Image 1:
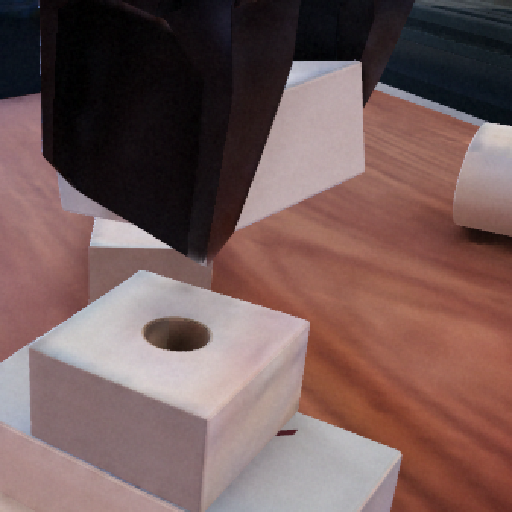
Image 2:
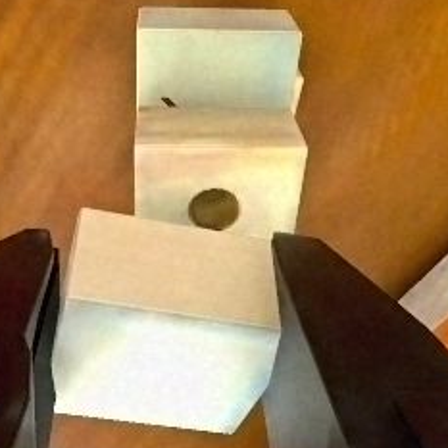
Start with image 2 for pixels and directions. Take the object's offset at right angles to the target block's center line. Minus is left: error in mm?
-10 mm

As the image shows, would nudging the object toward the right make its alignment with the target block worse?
No

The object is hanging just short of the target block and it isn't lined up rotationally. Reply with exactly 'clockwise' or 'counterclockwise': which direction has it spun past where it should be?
clockwise

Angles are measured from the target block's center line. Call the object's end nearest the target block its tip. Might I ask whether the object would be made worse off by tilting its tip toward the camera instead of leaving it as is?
Yes
